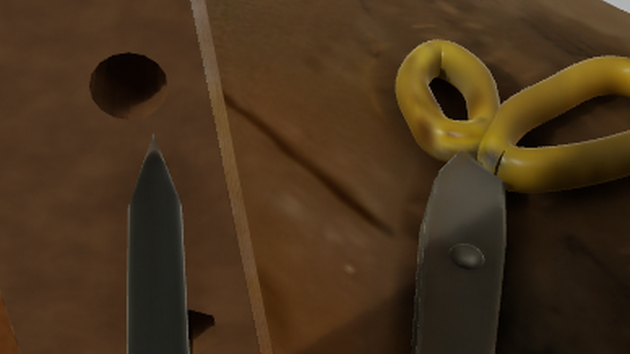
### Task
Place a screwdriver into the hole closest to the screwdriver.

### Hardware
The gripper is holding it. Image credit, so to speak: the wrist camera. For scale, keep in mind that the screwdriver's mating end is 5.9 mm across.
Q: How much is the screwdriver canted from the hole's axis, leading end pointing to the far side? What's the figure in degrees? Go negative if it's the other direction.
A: -8
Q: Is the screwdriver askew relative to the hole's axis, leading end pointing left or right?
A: Left
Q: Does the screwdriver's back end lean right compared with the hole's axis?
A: Yes
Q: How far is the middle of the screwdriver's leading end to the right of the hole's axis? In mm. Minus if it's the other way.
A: 3.5
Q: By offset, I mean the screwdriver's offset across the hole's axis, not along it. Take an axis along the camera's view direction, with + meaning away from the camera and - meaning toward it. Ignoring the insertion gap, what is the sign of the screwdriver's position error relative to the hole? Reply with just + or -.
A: -
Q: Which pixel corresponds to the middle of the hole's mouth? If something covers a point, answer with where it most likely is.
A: (128, 86)
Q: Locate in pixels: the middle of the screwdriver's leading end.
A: (153, 133)
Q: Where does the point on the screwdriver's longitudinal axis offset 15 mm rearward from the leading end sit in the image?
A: (155, 229)
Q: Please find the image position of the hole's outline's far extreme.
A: (127, 119)
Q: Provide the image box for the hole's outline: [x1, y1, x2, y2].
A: [89, 53, 167, 119]
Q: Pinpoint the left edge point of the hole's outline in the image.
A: (89, 84)
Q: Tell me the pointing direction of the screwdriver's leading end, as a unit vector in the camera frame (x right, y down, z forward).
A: [-0.06, -0.54, 0.84]
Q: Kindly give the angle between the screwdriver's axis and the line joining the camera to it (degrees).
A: 43
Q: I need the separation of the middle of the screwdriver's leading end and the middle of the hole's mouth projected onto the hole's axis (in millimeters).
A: 12.9
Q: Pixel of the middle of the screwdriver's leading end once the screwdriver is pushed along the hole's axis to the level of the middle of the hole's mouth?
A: (155, 76)
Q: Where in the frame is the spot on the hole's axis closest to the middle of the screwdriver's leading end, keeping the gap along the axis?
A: (124, 143)
